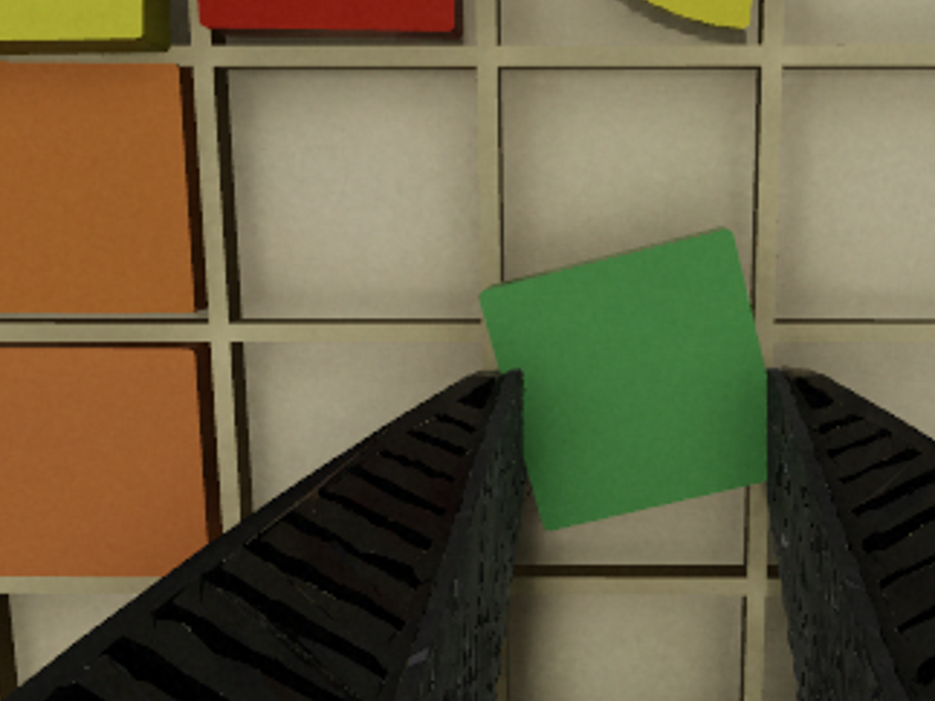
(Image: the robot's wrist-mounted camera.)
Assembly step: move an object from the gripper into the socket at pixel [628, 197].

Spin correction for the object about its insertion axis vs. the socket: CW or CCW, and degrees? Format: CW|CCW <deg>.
CW 15
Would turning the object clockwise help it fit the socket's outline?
Yes.
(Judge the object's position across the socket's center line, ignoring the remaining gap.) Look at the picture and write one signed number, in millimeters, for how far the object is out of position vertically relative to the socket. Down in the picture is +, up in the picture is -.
+19 mm
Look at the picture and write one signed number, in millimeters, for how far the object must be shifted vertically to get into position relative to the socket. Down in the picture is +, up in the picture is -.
-19 mm
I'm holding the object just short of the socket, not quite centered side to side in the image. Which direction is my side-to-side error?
Rightward.
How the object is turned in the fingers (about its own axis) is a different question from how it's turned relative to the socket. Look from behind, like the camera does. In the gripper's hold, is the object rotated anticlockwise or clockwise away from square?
It's rotated anticlockwise by 14 degrees.
